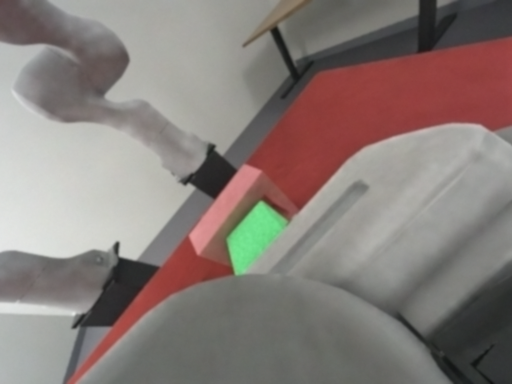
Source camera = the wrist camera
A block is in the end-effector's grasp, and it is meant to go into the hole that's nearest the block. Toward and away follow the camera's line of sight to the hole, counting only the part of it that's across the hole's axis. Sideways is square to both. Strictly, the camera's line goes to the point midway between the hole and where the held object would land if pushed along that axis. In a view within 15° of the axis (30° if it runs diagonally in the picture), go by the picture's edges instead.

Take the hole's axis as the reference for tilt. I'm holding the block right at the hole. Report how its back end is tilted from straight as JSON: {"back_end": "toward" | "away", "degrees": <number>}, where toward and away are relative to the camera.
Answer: {"back_end": "toward", "degrees": 10}
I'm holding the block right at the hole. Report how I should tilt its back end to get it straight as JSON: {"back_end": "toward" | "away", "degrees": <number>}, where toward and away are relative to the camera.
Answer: {"back_end": "away", "degrees": 10}
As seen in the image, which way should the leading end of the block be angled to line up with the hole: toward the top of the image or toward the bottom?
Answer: bottom
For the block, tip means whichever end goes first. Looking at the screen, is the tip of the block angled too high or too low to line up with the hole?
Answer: Too high
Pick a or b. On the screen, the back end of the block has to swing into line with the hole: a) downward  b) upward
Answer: b
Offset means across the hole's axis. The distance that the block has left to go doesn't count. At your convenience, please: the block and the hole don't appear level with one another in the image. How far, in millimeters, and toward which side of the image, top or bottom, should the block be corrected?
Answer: Toward the top, 13 mm
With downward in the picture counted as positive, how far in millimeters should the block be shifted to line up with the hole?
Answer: -13 mm
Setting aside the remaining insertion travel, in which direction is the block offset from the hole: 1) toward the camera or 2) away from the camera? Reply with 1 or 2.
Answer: 1
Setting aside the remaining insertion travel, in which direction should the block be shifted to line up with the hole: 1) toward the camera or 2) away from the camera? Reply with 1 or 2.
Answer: 2
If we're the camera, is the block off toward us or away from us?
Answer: toward us
